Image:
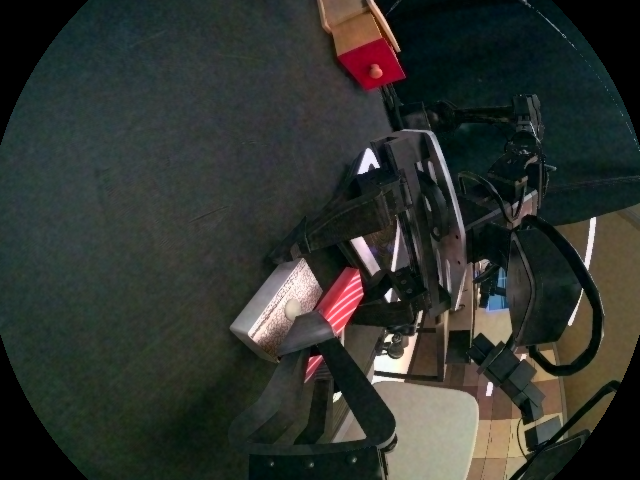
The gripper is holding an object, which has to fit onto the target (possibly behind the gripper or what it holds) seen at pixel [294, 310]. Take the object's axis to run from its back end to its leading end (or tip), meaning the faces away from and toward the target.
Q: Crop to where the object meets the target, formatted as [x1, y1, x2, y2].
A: [250, 230, 420, 400]
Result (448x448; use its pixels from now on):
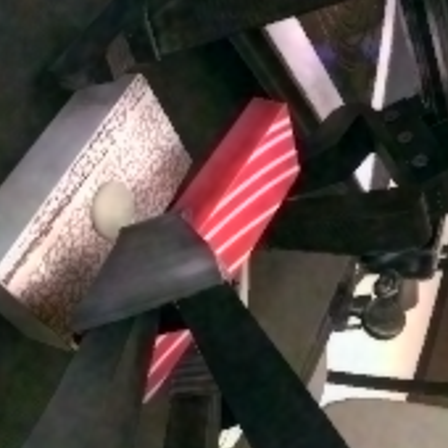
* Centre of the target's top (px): (117, 211)
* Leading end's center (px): (188, 236)
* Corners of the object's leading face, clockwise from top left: (253, 95), (270, 162), (113, 388), (69, 336)
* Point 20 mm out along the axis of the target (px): (180, 217)
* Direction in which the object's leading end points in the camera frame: [-0.81, -0.10, 0.58]
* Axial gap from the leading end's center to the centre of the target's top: 22.0 mm
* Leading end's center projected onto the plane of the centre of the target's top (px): (118, 227)
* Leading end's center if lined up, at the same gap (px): (187, 218)
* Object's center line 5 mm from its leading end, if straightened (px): (206, 238)

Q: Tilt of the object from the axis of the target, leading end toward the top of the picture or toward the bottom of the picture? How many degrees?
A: 12° up
